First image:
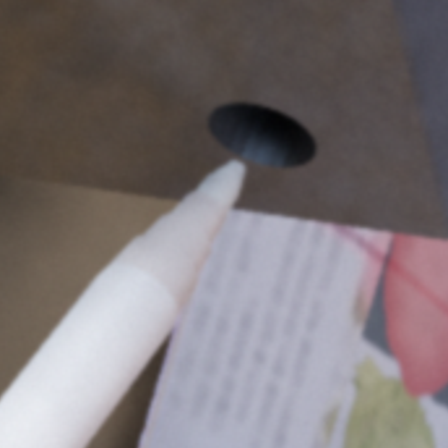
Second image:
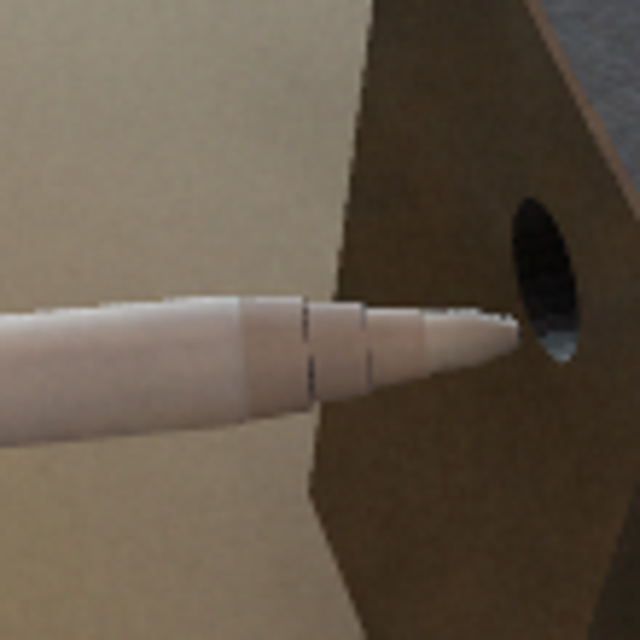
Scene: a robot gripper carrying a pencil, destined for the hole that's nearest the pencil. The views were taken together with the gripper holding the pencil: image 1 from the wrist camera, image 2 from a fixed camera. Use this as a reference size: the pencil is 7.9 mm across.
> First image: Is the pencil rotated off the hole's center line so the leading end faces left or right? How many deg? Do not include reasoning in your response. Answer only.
right, 13 degrees

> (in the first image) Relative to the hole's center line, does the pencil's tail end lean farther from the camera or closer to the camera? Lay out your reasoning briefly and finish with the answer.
If it were straight, the pencil would be seen about 63° from end-on
It's seen about 54° from end-on
Its tail end leans 63 - 54 = 9° closer to the camera, so its leading end points farther from the camera
=> closer

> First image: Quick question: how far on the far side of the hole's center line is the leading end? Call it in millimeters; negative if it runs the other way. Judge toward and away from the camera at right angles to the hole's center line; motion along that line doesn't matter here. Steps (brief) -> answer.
The first image: leading end at x=239, y=164, hole at x=261, y=136
The second image: leading end at x=523, y=333, hole at x=545, y=279
Let g be the gap along the axis, d the offset away from the first image's camera, and s the offset to the right in the first image
s ≈ -0.9 mm
In the first image it looks 3.1 mm out along the axis: 0.88 g + 0.48 d = 3.1
In the second image it looks 2.9 mm across the axis (down is positive): 0.99 d - 0.14 s = 2.9
Solving: g = 2.0 mm, d = 2.8 mm
=> 2.8

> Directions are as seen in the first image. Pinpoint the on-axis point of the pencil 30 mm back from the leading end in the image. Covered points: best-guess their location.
x=57, y=404

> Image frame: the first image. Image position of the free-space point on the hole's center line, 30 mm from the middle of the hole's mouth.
x=143, y=436

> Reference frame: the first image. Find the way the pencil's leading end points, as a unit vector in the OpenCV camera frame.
[0.58, -0.73, 0.36]

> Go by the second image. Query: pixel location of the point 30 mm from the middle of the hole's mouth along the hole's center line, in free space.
x=67, y=391

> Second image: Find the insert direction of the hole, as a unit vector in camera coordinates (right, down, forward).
[0.94, -0.23, 0.24]

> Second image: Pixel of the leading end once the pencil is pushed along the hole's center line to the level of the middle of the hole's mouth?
x=553, y=326

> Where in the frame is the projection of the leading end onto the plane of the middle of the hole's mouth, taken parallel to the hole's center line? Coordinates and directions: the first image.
x=246, y=147
